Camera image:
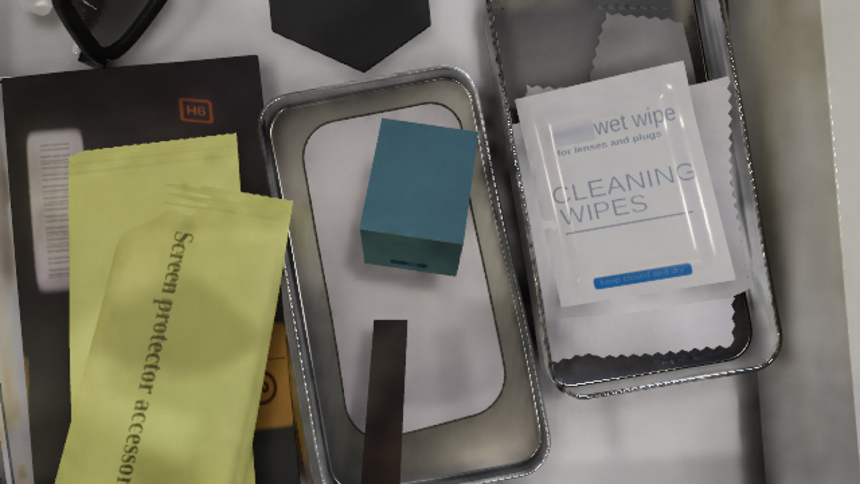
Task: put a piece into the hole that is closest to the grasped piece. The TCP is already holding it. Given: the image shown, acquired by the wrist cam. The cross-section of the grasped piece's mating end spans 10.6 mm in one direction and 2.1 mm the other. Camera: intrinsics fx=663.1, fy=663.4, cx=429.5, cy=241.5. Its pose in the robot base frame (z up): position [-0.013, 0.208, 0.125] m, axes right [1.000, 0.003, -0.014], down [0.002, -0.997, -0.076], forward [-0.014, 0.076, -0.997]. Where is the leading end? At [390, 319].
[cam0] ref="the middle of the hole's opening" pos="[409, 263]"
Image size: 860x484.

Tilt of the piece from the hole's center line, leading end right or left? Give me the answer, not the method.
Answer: left
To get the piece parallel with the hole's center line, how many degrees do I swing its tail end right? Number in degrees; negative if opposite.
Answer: -6
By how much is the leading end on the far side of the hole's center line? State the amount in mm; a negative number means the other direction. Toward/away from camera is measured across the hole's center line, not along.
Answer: 6
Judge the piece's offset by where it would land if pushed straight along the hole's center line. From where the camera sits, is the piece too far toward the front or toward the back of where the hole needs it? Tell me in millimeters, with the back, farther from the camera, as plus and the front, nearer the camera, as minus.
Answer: +6 mm
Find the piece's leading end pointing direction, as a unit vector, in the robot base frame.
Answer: [0.02, 0.94, -0.33]
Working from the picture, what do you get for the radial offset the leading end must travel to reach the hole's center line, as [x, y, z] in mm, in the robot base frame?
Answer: [3.3, 1.4, 5.4]
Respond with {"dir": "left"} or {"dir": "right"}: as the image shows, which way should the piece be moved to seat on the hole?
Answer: {"dir": "right"}
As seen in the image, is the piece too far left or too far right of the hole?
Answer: Too far left
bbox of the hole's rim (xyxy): [390, 259, 427, 268]
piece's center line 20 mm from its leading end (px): [387, 384]
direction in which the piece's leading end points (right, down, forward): [0.03, -0.91, 0.40]
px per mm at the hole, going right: 3.2
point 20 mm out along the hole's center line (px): [398, 325]
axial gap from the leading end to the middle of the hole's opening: 17 mm
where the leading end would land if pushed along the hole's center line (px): [399, 269]
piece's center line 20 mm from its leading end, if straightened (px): [379, 384]
